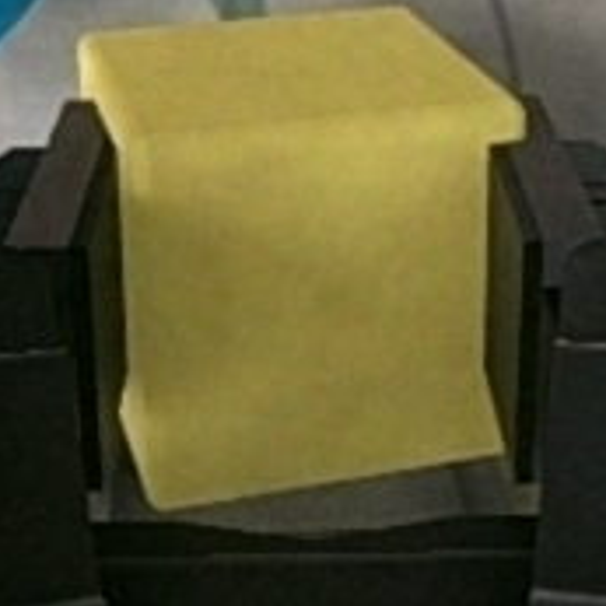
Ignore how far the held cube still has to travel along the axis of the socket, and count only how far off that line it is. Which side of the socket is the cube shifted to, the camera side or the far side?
The far side, 5 mm.
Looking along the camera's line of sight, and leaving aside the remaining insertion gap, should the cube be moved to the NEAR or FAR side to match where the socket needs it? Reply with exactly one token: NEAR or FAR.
NEAR
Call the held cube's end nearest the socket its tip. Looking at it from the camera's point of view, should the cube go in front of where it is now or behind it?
front
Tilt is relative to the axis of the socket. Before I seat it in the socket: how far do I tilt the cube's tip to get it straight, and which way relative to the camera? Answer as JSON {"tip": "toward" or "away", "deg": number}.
{"tip": "toward", "deg": 2.3}
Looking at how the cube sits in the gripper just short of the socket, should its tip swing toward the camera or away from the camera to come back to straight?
Its tip should swing 2.3° toward the camera.
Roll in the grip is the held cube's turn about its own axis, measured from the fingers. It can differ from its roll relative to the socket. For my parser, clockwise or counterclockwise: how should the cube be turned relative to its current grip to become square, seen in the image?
clockwise
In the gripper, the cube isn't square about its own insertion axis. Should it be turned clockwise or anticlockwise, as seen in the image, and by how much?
clockwise, 15.3°
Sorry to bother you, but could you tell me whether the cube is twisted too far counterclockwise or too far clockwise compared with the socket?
Counterclockwise
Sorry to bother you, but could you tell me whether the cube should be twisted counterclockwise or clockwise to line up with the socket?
Clockwise
